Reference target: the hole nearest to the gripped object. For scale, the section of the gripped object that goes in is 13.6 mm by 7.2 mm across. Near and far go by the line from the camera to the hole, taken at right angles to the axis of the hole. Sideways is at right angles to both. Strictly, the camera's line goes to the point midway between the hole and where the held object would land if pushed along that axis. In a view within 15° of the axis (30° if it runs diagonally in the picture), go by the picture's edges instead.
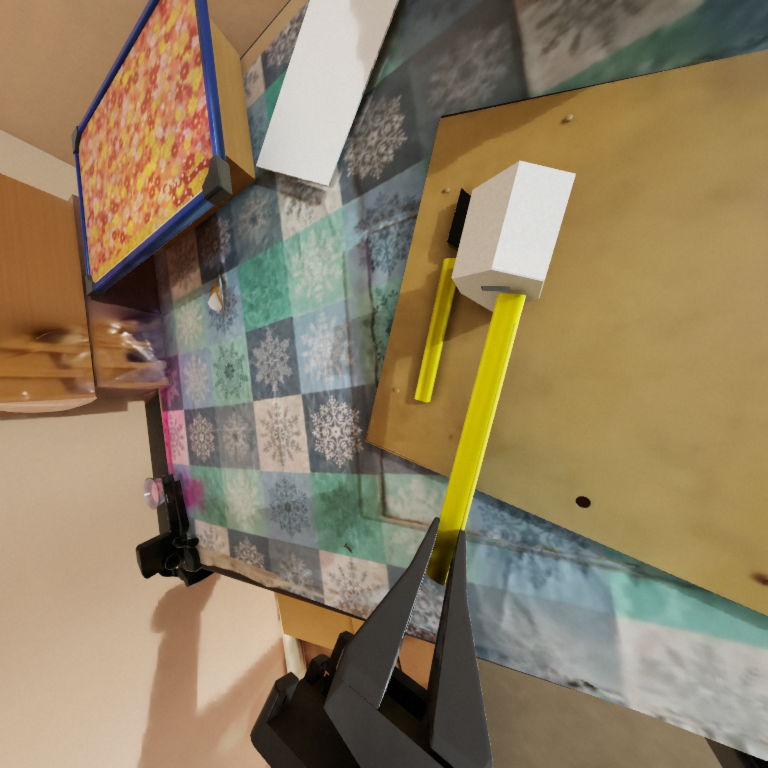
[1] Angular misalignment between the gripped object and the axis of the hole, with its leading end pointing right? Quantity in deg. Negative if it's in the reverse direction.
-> -1
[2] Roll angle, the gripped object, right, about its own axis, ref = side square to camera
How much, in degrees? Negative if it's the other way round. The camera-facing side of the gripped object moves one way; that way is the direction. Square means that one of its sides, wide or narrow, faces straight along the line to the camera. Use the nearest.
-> -5
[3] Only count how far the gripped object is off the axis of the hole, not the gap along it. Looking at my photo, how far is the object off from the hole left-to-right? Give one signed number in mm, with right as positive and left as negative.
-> +8.5 mm
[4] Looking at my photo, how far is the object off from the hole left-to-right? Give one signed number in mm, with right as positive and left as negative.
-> +8.5 mm
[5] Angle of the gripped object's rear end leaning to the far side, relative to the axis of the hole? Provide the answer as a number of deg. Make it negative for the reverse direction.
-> 3
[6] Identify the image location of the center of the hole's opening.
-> (495, 288)
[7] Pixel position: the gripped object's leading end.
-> (511, 295)
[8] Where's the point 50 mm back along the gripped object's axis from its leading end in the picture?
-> (486, 387)
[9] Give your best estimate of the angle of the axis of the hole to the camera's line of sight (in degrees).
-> 71°
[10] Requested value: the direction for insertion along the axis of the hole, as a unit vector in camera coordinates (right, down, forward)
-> [0.21, -0.97, -0.13]
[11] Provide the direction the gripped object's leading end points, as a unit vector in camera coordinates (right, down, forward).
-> [0.18, -0.97, -0.17]
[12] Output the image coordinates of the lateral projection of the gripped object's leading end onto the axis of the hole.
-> (494, 293)
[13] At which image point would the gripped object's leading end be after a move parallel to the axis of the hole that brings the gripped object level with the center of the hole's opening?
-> (512, 290)
